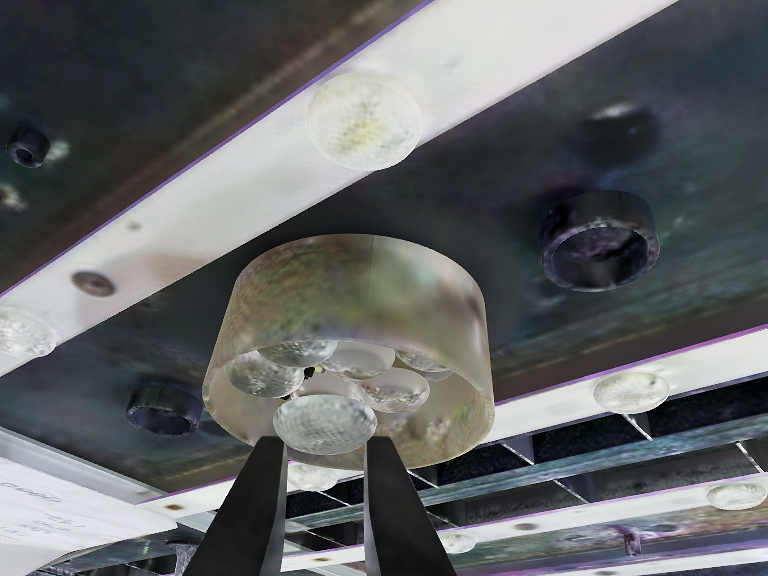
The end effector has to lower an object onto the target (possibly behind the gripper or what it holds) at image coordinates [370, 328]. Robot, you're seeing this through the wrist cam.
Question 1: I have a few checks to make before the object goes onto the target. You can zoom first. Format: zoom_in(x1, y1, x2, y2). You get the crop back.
zoom_in(210, 200, 490, 480)
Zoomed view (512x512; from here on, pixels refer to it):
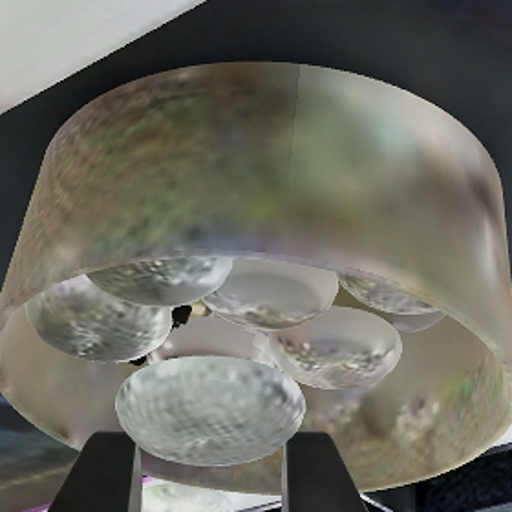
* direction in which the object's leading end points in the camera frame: [-0.02, -0.81, 0.59]
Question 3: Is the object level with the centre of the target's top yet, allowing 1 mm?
no
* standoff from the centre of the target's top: 20 mm
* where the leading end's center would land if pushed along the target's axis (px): (236, 202)
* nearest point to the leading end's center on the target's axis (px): (274, 427)
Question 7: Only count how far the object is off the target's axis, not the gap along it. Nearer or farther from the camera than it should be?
nearer
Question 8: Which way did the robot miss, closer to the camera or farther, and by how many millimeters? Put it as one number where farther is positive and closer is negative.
-5 mm
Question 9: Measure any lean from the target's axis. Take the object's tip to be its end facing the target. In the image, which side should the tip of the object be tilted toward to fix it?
Right
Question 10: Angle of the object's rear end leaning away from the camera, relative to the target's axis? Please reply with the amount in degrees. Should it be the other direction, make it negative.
0.3
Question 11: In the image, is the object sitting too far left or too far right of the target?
Left
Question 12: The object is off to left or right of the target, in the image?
Left
